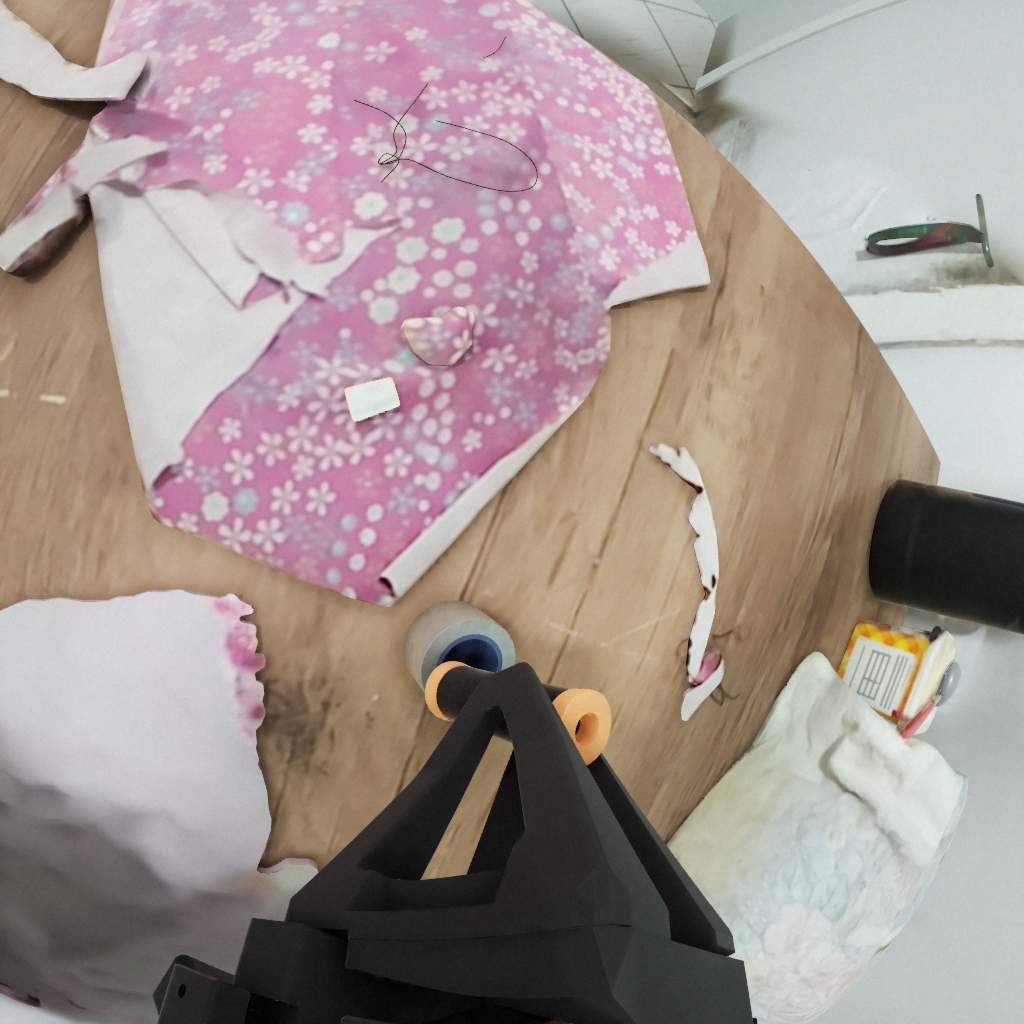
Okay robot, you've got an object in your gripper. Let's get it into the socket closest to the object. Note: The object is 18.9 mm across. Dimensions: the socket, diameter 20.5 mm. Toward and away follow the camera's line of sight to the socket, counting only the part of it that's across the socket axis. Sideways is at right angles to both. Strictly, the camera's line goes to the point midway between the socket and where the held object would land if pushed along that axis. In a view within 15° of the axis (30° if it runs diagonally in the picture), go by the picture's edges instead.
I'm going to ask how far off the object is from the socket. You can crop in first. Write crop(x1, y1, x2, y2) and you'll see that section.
crop(290, 560, 570, 840)
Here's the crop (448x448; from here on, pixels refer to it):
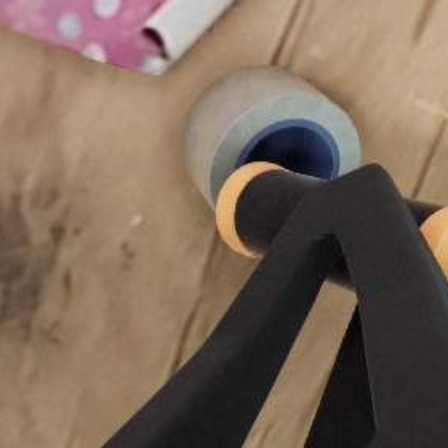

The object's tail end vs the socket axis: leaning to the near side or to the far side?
near side

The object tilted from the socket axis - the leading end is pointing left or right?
left

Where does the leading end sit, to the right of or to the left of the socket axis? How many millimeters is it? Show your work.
Leading end at (256, 208), socket at (288, 172)
Gap along the axis ≈ 6.8 mm
Pushed straight in, it lands at (244, 193)
Its miss has a component of 47.1 px left
Scale that way ≈ 4.8 px/mm
Offset = 47.1 / 4.8 = 9.8 mm
=> left, 9.8 mm

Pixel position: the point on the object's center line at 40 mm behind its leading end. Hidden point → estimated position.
(395, 250)

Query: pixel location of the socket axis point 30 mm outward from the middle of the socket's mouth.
(354, 239)

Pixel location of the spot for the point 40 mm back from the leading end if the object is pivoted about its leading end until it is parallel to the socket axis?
(347, 317)

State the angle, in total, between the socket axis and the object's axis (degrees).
19°

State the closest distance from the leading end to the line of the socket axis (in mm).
10.3 mm
